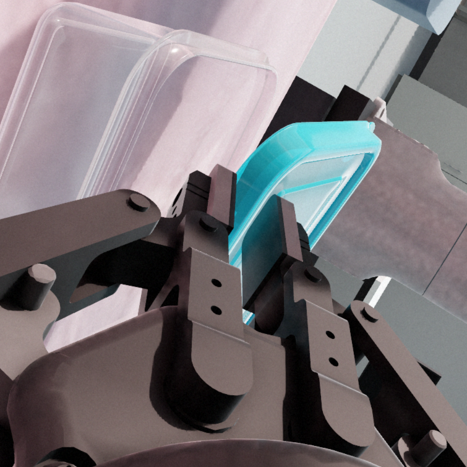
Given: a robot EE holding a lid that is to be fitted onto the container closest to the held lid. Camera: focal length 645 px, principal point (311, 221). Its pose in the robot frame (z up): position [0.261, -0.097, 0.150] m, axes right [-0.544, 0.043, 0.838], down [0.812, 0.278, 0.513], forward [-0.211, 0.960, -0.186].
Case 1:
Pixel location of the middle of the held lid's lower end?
(239, 262)

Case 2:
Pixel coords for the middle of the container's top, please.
(170, 215)

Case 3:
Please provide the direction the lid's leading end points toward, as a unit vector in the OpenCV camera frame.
[-0.74, -0.64, 0.23]

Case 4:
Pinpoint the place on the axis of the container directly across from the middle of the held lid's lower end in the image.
(228, 252)

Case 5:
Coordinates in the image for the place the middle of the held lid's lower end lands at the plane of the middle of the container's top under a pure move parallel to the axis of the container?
(186, 227)

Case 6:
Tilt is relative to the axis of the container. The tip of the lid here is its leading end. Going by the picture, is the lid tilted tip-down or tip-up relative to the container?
tip-up

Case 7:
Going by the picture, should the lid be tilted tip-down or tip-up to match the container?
tip-down

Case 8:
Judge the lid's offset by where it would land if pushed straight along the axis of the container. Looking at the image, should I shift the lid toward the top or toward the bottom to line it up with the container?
Shift it toward the top of the image.

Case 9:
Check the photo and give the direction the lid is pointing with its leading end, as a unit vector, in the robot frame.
[-0.16, 0.01, -0.99]

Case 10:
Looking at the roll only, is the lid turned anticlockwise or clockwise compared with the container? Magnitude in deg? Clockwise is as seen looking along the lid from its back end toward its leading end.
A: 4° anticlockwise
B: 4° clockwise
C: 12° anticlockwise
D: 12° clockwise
A

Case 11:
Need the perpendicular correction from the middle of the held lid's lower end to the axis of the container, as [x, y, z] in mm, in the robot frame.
[1.5, -23.0, 0.0]

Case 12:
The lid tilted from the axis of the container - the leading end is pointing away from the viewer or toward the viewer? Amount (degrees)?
away, 1°

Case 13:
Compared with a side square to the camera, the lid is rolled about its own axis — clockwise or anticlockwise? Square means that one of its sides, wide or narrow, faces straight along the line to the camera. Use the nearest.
anticlockwise

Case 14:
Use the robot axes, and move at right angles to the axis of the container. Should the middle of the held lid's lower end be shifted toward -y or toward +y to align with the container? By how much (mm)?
-y, 23.0 mm

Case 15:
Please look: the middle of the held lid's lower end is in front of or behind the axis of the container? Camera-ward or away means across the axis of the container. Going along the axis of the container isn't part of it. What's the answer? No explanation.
behind

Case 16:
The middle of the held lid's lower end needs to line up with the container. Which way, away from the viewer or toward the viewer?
toward
